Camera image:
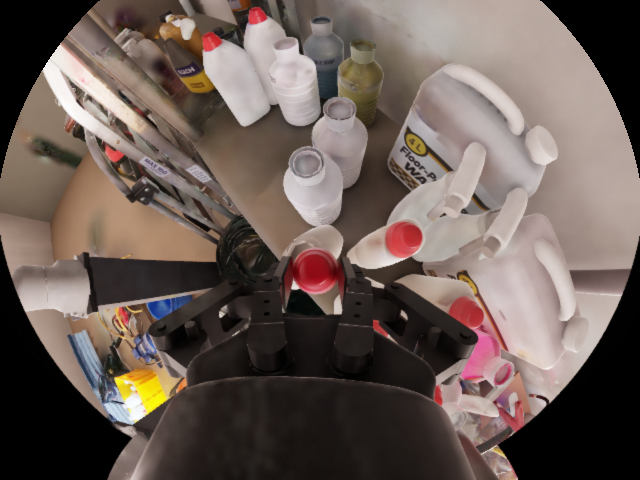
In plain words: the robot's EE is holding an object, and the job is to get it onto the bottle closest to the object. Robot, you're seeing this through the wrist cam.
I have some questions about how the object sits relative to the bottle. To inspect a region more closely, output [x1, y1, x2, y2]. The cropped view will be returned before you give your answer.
[260, 220, 370, 330]
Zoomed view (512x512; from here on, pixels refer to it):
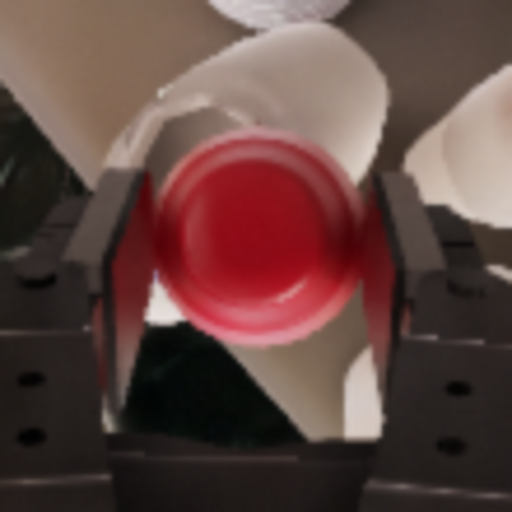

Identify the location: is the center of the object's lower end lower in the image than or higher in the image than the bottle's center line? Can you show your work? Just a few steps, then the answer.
Leading end at x=258, y=236, bottle at x=195, y=166
Gap along the axis ≈ 27.8 mm
Pushed straight on, it lands at x=272, y=231
Its miss has a component of 64.0 px toward the bottom of the picture
Scale that way ≈ 5.34 px/mm
Offset = 64.0 / 5.34 = 12.0 mm
So: Lower

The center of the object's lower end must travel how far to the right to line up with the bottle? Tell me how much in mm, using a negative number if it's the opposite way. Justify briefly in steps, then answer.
Leading end at x=258, y=236, bottle at x=195, y=166
Gap along the axis ≈ 27.8 mm
Pushed straight on, it lands at x=272, y=231
Its miss has a component of 77.1 px to the right
Scale that way ≈ 5.31 px/mm
Offset = 77.1 / 5.31 = 14.5 mm
So: -14.5
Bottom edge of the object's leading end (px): x=258, y=345
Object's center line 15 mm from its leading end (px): x=255, y=235
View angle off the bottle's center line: 9°
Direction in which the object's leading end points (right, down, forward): [0.01, 0.15, 0.99]
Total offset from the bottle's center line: 18.8 mm
